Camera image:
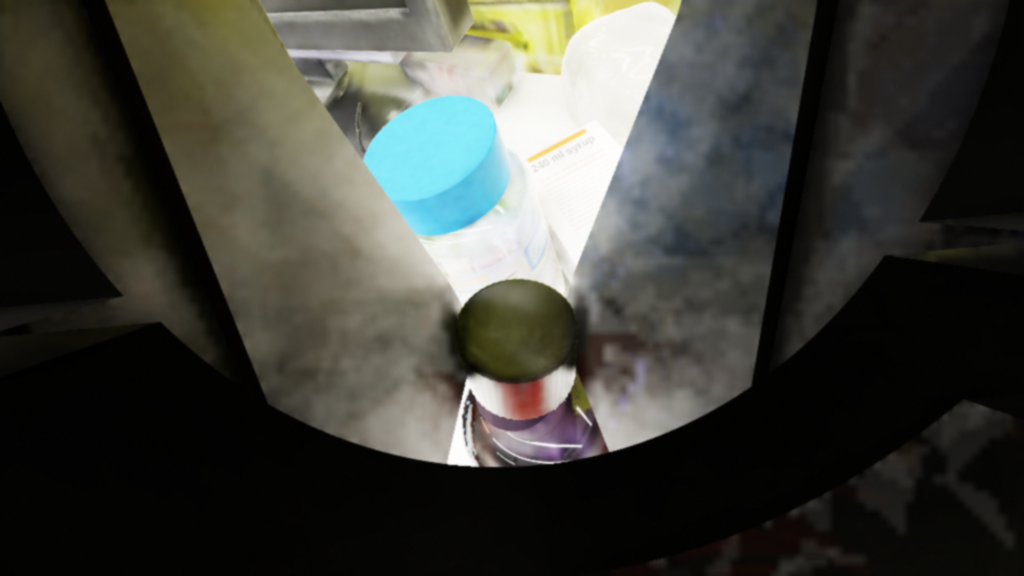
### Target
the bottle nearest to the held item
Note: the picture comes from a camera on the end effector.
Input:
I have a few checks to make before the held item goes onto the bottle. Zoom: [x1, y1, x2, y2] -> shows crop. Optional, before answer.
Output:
[430, 290, 630, 490]
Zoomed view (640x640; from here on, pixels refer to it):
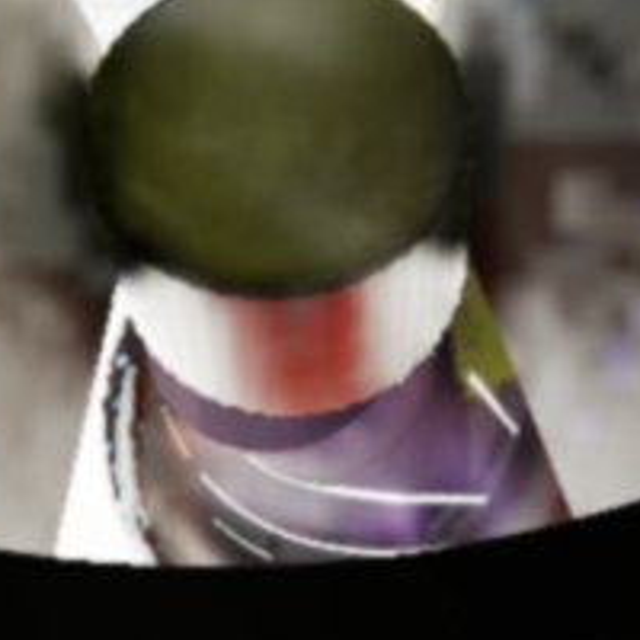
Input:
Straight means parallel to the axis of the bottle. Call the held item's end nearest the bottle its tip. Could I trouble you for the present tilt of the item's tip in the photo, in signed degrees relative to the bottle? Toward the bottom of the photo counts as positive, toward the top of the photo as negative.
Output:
+8°
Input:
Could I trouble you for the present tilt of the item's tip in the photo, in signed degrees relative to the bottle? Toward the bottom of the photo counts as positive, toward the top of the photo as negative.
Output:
+8°
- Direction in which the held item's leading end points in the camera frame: [0.07, 0.62, 0.79]
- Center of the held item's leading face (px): (291, 249)
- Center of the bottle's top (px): (272, 312)
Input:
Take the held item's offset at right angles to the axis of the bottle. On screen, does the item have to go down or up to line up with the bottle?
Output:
Down
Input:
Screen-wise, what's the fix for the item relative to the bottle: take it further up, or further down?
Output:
Take it further down on the screen.
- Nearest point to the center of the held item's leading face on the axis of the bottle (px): (249, 289)
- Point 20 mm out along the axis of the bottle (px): (196, 234)
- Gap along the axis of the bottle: 6.7 mm
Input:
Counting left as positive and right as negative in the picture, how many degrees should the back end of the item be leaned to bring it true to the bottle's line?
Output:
12°
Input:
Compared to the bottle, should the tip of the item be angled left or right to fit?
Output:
Right.
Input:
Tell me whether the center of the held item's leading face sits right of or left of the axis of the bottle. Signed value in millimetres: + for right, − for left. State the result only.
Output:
3.4
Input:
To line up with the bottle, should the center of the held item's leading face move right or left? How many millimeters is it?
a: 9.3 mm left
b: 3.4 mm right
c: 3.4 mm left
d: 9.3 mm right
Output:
c
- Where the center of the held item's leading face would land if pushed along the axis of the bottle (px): (311, 274)
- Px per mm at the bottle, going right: 11.8
